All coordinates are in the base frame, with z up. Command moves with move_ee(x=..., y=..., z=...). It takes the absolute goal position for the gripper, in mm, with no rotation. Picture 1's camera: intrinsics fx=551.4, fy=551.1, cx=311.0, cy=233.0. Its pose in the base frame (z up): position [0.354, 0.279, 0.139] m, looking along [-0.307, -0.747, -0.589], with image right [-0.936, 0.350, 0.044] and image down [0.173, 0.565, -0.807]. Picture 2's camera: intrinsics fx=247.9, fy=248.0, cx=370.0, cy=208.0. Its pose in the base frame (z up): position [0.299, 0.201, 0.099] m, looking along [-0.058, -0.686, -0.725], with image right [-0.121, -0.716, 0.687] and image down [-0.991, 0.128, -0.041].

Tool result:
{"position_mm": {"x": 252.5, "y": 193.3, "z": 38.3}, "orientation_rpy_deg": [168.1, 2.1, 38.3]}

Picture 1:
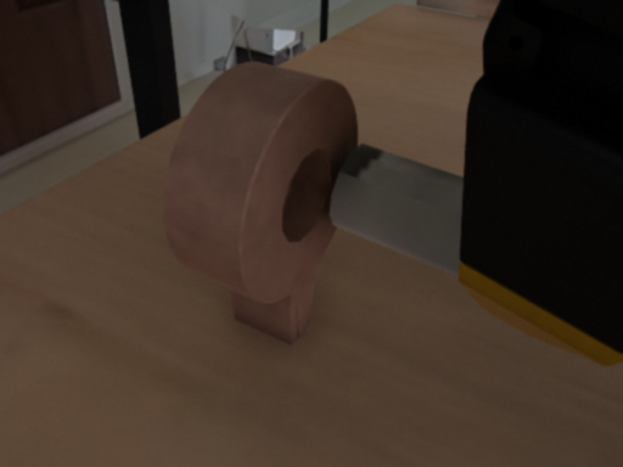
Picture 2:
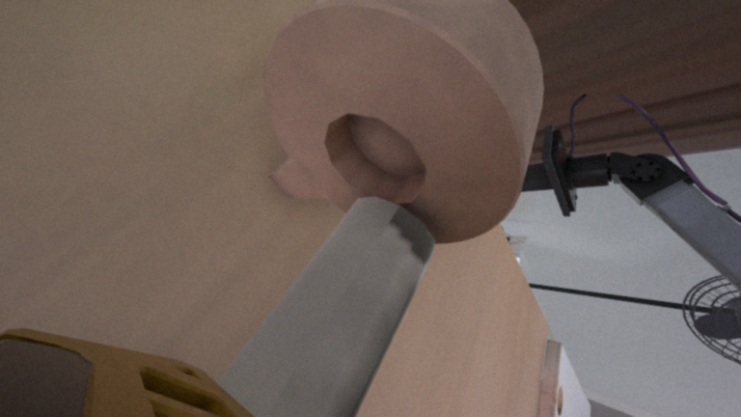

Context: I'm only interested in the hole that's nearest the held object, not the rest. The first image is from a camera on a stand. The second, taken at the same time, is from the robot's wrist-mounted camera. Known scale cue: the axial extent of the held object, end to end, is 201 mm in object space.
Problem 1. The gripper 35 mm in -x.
move_ee(x=217.5, y=193.3, z=38.3)
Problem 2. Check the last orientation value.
[168.1, 2.1, 38.3]
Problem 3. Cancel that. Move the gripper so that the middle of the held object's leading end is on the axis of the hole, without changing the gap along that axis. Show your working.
Now at {"x": 252.5, "y": 193.3, "z": 38.3}
Move by {"x": 15.1, "y": 12.7, "z": 4.9}
x: 252.5 + 15.1 = 267.6
y: 193.3 + 12.7 = 206.0
z: 38.3 + 4.9 = 43.2
Answer: move_ee(x=267.6, y=206.0, z=43.2)
